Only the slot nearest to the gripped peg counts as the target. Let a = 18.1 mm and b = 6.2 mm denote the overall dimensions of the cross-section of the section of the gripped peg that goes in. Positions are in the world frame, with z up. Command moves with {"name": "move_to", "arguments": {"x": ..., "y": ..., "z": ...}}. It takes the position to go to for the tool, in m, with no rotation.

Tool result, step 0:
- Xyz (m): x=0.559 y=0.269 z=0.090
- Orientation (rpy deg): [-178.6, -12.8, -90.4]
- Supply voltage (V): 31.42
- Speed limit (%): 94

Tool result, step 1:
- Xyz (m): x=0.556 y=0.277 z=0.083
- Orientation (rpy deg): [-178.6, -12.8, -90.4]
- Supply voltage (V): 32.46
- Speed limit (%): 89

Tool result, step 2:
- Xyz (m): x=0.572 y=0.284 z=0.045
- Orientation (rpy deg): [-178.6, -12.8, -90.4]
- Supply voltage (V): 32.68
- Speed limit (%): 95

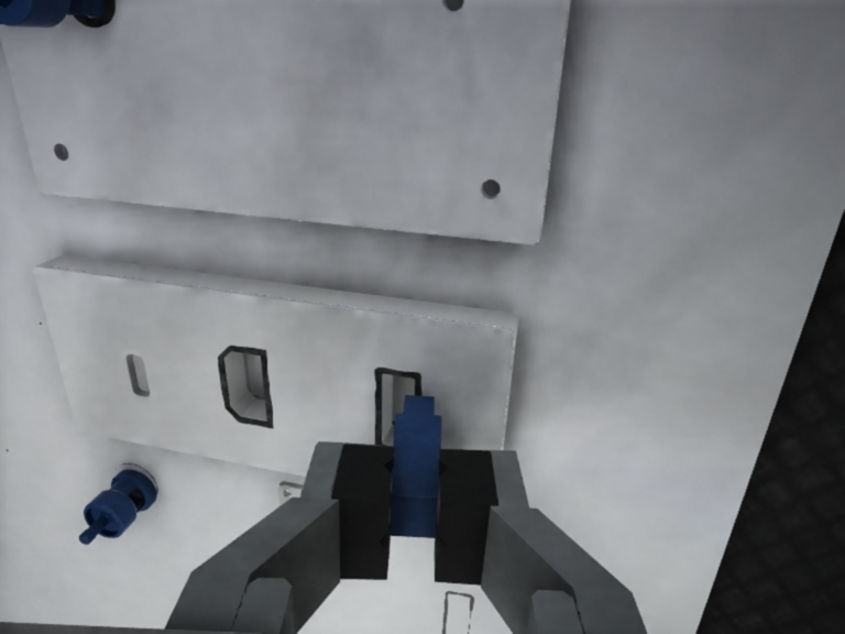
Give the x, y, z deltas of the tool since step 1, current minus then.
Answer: x=0.016 y=0.007 z=-0.038

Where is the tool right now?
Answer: x=0.572 y=0.284 z=0.045

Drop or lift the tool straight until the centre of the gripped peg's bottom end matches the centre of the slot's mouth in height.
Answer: {"name": "move_to", "arguments": {"x": 0.572, "y": 0.284, "z": 0.043}}
